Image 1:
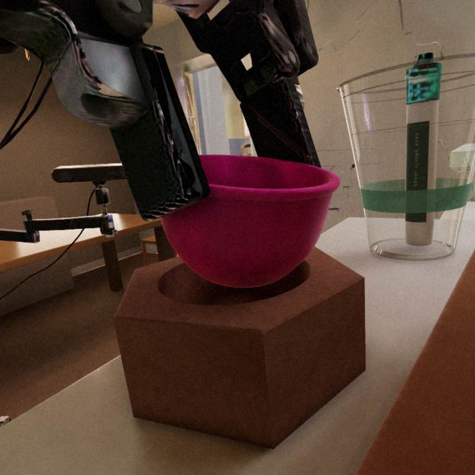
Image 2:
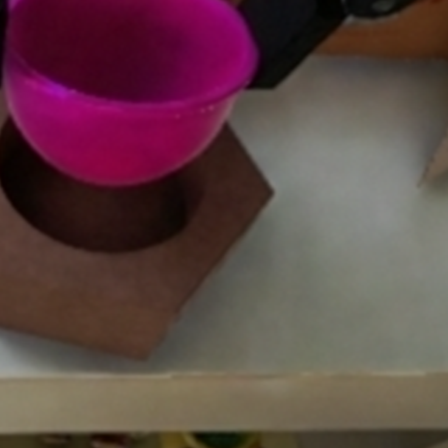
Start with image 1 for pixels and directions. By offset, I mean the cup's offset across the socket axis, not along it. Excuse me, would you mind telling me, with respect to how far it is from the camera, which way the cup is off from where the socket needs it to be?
Too near the camera
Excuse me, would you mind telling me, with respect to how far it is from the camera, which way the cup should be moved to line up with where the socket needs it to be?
Farther from the camera
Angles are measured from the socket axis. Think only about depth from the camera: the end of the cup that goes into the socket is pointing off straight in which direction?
Away from the camera
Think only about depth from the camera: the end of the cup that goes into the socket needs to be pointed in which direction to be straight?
Toward the camera
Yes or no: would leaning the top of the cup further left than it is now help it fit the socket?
yes
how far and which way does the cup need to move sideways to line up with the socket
1.9 mm left
